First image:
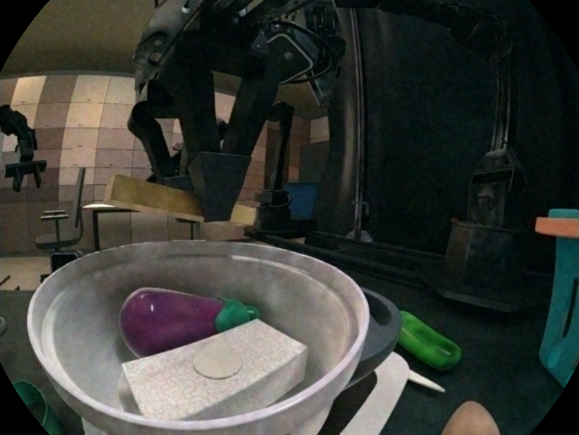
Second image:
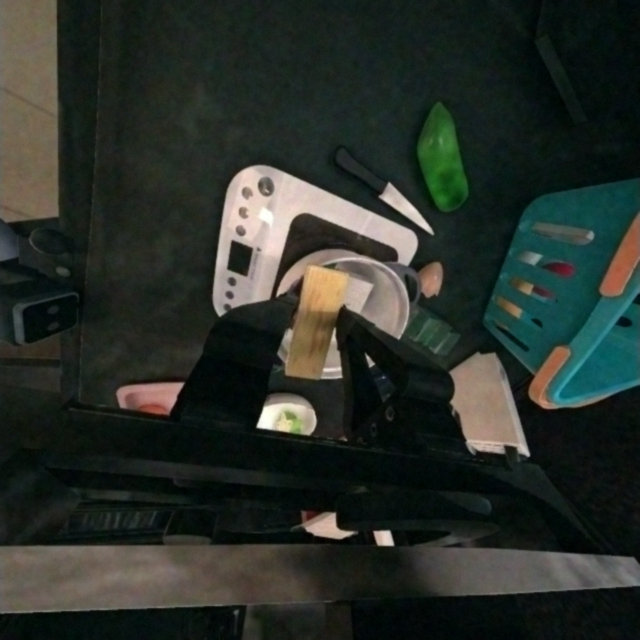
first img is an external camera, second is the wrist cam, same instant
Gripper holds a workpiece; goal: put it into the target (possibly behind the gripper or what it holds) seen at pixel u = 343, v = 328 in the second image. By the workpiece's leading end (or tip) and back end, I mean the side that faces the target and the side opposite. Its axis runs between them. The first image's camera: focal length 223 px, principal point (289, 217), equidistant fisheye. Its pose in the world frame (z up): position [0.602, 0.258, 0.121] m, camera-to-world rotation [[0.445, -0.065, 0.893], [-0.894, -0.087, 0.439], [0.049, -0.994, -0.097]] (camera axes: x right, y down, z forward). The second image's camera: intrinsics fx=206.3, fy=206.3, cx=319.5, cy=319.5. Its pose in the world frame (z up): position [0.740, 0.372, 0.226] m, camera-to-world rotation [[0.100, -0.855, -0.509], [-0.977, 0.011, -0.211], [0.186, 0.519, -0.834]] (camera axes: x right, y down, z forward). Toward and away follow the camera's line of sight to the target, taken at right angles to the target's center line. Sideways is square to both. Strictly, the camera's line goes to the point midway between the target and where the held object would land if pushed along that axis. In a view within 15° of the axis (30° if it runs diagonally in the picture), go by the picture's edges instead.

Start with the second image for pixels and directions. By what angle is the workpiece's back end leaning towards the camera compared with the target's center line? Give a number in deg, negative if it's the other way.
13
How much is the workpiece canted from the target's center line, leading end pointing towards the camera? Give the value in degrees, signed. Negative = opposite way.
-13
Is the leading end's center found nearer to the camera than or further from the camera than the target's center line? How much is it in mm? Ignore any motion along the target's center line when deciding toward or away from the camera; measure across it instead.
28.3 mm nearer
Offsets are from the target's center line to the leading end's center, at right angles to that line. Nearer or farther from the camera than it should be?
nearer
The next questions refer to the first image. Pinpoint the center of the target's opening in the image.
(194, 278)
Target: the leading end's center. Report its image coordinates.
(181, 216)
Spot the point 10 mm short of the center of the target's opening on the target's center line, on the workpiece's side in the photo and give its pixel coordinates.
(192, 251)
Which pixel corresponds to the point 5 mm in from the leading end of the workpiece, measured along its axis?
(183, 205)
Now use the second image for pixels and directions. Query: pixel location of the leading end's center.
(313, 322)
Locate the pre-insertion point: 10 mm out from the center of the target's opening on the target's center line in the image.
(346, 335)
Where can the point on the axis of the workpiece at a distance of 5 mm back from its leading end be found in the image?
(314, 325)
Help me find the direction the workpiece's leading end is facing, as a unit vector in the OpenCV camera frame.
[-0.12, -0.32, 0.94]
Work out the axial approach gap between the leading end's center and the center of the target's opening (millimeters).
18.5
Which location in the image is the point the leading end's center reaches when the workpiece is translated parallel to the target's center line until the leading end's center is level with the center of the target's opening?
(309, 309)
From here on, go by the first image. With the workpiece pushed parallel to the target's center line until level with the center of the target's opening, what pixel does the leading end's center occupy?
(182, 253)
